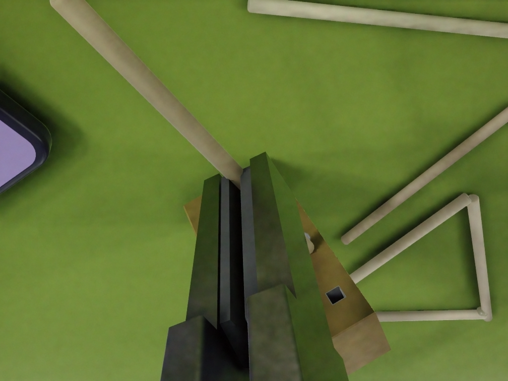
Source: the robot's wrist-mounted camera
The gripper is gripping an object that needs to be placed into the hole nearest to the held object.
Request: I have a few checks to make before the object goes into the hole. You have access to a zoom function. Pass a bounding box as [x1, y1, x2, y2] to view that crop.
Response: [260, 180, 360, 280]
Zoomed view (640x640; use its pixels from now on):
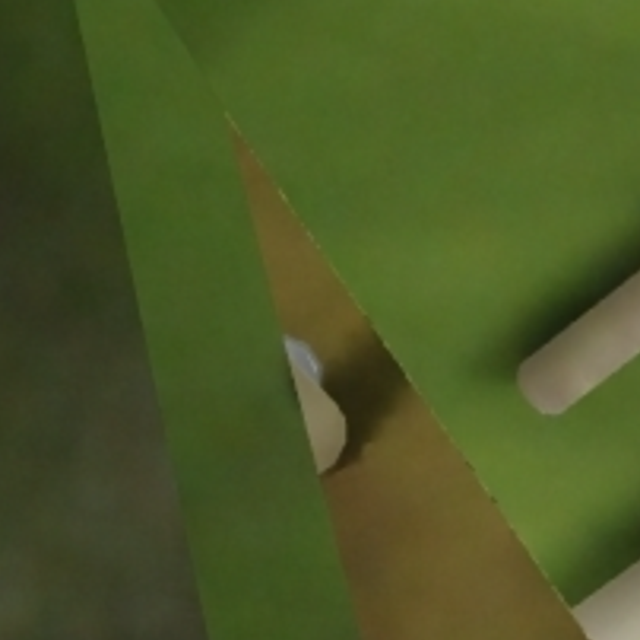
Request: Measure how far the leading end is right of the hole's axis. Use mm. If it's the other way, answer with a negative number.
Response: 0.9
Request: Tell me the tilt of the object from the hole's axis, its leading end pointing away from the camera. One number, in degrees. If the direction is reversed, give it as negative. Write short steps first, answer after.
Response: If it were straight, the object would be seen about 39° from end-on
It's seen about 31° from end-on
Its tail end leans 39 - 31 = 8° towards the camera, so its leading end points away from the camera
Answer: 8
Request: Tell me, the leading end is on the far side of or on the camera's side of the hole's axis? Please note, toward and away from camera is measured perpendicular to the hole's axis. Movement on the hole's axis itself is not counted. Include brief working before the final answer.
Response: Leading end at [307, 441], hole at [258, 388]
Gap along the axis ≈ 0.7 mm
Pushed straight in, it lands at [312, 449]
Its miss has a component of 79.5 px towards the camera
Scale that way ≈ 17.03 px/mm
Offset = 79.5 / 17.03 = 4.7 mm
Answer: Camera's side
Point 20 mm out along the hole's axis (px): [118, 118]
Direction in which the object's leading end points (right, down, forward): [0.44, 0.46, 0.77]
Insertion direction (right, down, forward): [0.36, 0.64, 0.68]
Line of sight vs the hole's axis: 40°
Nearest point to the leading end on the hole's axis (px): [254, 379]
